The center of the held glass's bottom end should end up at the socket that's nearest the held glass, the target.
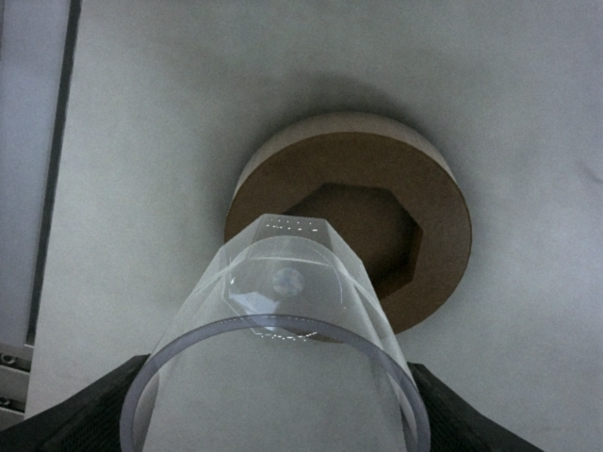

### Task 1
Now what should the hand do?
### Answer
Swing the held glass's back end 7 degrees away from the camera, pivoting on its leading end. Move the held glass 19.4 mm right and 4.8 mm toward the camera. Then guide it straight in.
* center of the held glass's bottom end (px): (288, 280)
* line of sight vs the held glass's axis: 28 degrees
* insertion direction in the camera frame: [0.04, -0.49, 0.87]
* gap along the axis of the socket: 11.9 mm
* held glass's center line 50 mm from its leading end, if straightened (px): (277, 394)
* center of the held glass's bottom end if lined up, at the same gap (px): (348, 269)
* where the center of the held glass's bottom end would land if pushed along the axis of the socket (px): (290, 260)
